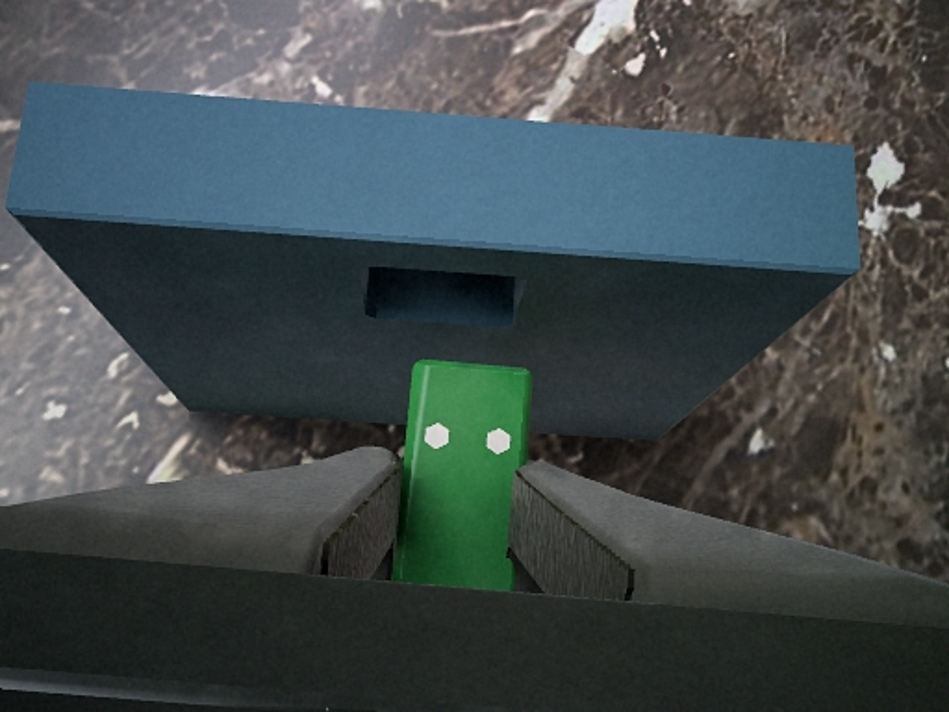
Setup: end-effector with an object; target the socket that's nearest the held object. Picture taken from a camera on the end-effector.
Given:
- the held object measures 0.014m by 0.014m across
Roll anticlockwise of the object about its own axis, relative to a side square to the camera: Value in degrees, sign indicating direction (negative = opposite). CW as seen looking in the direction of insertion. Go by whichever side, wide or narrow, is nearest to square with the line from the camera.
-1

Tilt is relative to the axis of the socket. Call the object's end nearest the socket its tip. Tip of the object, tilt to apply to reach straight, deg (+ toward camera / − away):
-2°
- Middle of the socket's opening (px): (441, 298)
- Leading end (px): (471, 375)
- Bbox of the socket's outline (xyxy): [359, 265, 528, 327]
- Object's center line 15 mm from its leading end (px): (461, 498)
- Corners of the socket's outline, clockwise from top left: (359, 265), (528, 277), (511, 327), (365, 317)
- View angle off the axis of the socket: 71°
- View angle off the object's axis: 77°
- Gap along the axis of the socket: 9 mm
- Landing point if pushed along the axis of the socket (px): (475, 304)
